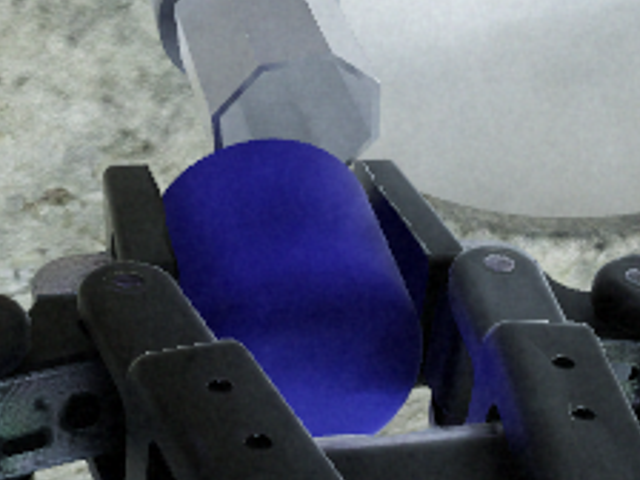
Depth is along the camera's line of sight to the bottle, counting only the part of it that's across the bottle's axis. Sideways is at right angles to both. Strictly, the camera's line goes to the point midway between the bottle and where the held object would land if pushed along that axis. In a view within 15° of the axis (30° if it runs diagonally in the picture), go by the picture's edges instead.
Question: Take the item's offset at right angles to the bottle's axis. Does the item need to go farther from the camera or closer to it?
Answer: Closer to the camera, by 5.4 mm.

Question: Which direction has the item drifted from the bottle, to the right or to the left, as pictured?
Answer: It has drifted to the left.

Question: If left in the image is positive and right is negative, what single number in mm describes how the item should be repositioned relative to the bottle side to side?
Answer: -12.0 mm

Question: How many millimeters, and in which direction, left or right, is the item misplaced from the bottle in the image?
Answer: 12.0 mm, left

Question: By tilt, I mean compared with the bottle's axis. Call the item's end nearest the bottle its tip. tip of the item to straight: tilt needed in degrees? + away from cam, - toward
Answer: -11°

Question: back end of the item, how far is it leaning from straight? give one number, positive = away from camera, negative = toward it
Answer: -11°

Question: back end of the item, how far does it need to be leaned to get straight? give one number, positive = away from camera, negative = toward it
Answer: +11°
